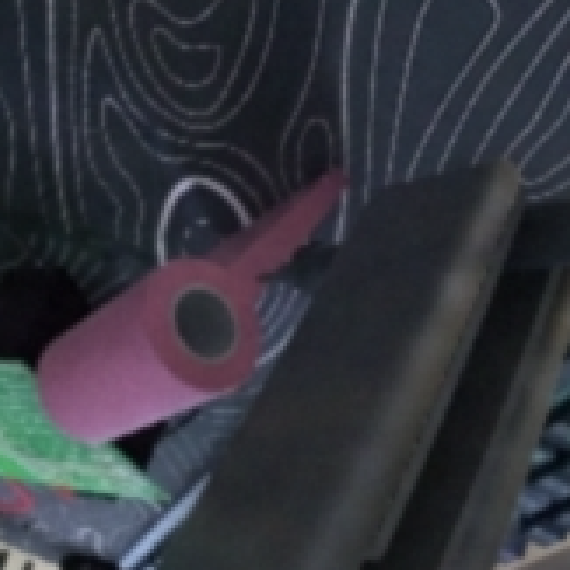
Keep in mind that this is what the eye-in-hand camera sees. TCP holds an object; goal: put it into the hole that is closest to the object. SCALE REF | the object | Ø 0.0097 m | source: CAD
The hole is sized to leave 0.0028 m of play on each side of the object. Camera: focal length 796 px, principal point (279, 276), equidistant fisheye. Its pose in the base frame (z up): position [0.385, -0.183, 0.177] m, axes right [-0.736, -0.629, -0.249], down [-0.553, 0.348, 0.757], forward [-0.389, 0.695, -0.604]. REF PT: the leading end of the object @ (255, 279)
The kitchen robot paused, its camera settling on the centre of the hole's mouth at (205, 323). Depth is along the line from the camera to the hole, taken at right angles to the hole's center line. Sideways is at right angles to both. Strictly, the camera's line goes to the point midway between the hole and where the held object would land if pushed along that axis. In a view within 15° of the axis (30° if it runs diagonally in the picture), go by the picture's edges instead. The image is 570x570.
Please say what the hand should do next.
Tilt the object's rear end 12° toward the top of the picture and 12° away from the viewer, pivoting on its leading end. Shift the object 2.9 mm toward the bottom of the picture. Then guide it straight in.
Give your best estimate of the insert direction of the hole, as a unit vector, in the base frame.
[0.00, 1.00, 0.00]
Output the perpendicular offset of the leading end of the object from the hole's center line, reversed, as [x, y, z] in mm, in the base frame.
[-3.0, 0.0, 0.6]
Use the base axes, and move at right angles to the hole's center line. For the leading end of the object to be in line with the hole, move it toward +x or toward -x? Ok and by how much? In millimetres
-x, 3.0 mm
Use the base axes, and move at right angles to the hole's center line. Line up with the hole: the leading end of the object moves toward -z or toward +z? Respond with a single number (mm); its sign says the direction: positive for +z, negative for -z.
0.6
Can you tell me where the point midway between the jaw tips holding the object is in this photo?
(478, 224)
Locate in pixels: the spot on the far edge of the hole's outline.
(229, 309)
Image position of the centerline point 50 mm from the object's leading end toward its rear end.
(450, 248)
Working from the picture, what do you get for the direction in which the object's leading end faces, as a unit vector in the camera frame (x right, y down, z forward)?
[-0.58, 0.09, 0.81]
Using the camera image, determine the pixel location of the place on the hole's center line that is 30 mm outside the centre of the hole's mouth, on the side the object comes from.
(297, 273)
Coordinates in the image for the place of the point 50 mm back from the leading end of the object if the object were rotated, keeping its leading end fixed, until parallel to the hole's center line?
(457, 165)
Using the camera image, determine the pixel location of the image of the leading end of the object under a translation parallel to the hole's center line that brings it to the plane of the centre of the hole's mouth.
(195, 313)
